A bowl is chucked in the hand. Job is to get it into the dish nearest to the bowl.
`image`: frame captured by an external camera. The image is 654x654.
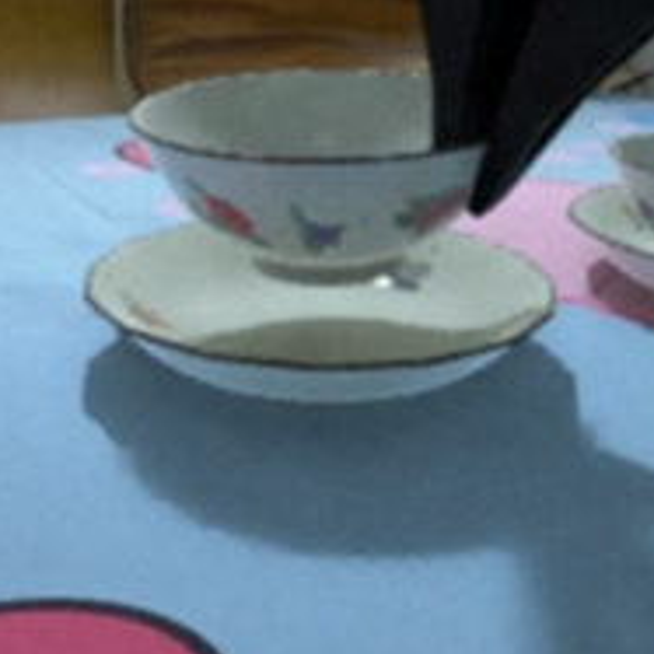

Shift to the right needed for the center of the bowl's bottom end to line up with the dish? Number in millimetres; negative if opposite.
-1.4
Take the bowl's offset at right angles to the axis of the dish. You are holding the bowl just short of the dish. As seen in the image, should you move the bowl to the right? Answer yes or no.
No
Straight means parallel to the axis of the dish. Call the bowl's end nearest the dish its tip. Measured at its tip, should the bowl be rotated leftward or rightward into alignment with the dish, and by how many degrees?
Leftward, 3°
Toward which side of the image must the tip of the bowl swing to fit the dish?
Left
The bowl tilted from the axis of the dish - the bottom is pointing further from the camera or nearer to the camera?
further
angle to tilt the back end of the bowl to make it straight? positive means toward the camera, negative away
-4°
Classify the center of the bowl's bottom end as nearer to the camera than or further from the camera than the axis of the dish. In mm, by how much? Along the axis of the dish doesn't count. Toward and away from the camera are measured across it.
Unclear from this view: probably between 12.0 mm nearer and 0.0 mm. A closer look or another angle would help.
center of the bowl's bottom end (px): [330, 255]
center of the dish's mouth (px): [323, 273]
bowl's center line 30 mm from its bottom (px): [327, 136]
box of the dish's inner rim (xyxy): [94, 215, 548, 361]
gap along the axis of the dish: 5.4 mm
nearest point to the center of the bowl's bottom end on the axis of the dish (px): [324, 252]
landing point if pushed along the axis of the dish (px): [329, 275]
